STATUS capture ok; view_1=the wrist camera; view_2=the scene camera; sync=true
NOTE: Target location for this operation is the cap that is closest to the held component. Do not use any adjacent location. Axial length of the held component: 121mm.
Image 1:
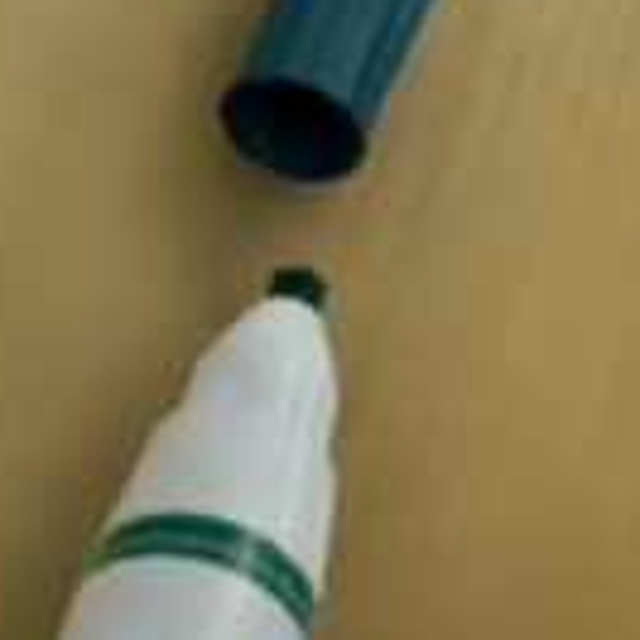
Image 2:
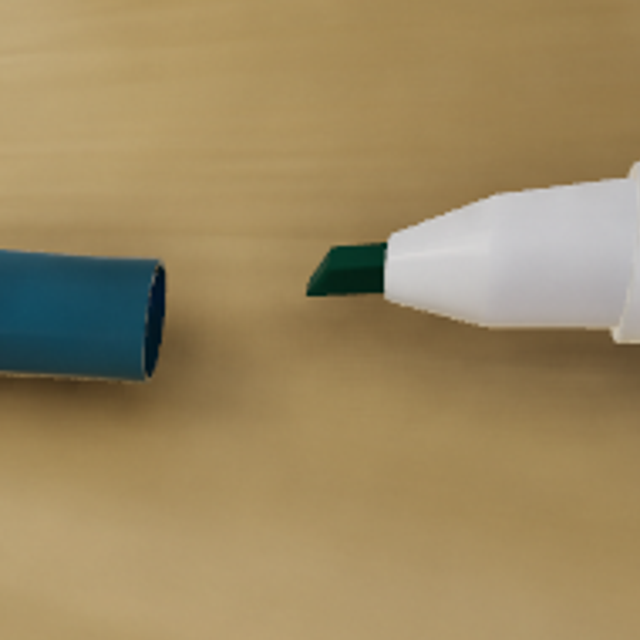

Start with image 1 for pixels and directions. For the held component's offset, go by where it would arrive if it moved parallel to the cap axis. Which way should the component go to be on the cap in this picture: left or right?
left
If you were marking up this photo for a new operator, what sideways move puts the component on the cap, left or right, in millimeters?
Left, 5.4 mm
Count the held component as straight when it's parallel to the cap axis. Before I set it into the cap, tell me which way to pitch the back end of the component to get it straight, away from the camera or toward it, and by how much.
Away from the camera by 12°
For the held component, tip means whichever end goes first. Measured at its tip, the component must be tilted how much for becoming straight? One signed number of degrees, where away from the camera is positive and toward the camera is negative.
-12°
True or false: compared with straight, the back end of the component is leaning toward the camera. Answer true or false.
true
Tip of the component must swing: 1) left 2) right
2
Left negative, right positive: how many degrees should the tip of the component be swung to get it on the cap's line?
3°
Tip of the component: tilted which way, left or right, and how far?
3° to the left
